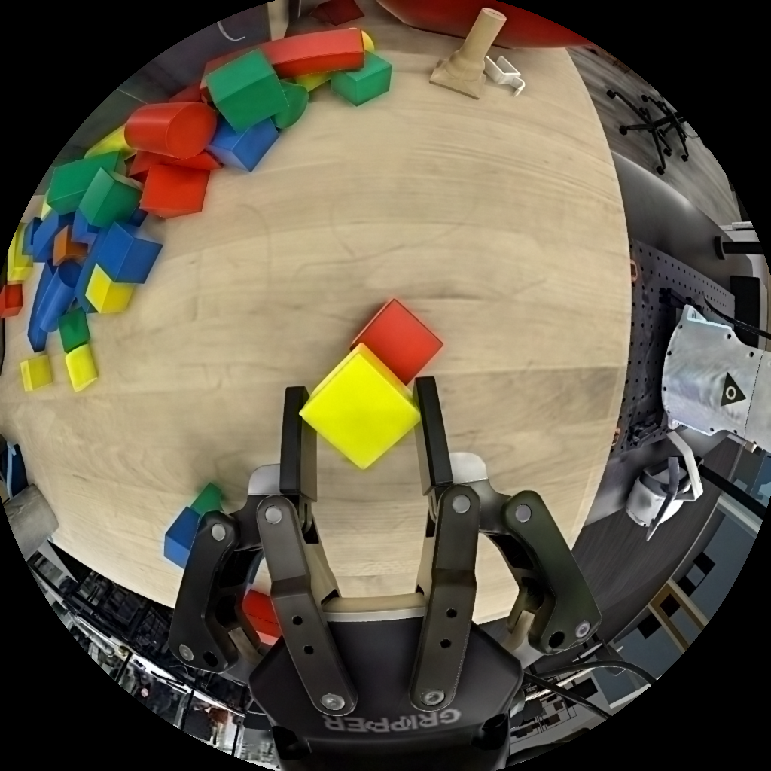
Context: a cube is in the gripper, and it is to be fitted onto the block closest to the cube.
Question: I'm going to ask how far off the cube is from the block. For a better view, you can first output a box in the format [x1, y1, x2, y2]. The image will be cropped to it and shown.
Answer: [190, 250, 450, 510]
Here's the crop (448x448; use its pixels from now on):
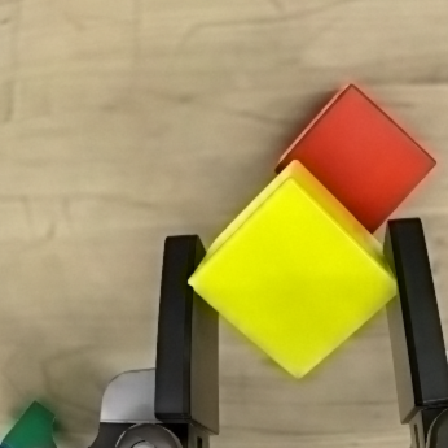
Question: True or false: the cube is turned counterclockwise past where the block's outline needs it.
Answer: False
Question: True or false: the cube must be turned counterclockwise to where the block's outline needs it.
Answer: True
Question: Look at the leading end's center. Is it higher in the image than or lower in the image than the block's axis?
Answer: Lower
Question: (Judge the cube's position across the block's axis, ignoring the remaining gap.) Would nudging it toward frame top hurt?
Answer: No
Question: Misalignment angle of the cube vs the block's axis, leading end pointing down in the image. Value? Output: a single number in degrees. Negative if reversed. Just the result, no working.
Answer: 0
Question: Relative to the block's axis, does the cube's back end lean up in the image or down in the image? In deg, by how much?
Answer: 0°
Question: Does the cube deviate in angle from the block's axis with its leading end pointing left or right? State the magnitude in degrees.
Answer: Right, 1°
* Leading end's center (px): (297, 243)
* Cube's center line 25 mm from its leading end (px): (294, 279)
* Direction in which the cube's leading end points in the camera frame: [-0.05, -0.26, 0.96]
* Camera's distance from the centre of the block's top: 11.8 cm
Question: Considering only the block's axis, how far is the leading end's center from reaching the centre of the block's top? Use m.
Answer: Unclear from nearly end-on: about 0.0000 to 0.0070 m. A look from the side would settle it.
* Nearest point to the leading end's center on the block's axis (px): (359, 169)
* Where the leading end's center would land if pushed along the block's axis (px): (298, 237)
